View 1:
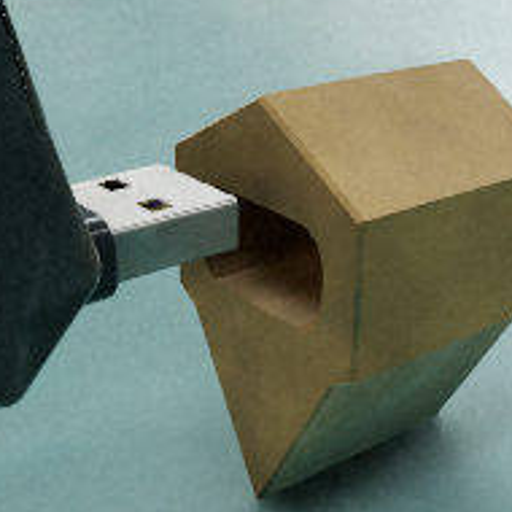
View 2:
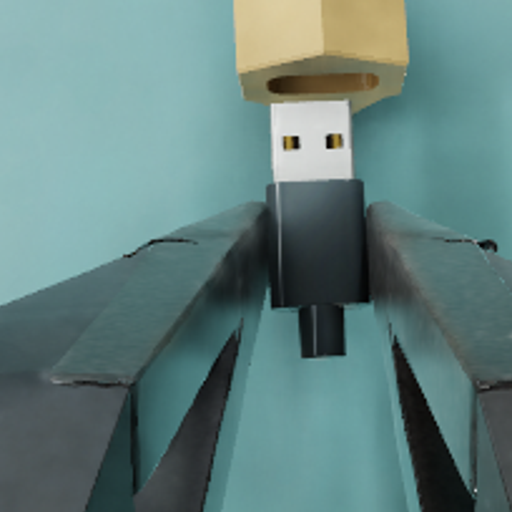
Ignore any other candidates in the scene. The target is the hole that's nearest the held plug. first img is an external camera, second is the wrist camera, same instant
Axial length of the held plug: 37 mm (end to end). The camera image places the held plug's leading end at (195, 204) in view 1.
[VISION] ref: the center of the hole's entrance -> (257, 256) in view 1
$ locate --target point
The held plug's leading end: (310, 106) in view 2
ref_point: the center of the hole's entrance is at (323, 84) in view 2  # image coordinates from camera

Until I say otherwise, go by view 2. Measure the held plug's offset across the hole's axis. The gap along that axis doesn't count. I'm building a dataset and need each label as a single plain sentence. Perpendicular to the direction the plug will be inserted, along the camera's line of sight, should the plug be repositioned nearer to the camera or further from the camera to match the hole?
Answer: It should be repositioned further from the camera.
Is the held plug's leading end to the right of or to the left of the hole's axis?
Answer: Left
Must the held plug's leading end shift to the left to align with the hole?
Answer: No
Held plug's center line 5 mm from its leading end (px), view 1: (145, 217)
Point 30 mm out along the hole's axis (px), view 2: (334, 279)
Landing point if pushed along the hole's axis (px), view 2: (309, 73)
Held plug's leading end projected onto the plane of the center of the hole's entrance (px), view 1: (242, 191)
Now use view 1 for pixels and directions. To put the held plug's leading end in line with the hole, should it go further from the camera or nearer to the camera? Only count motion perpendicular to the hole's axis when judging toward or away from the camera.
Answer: Further
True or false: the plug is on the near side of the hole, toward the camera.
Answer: True
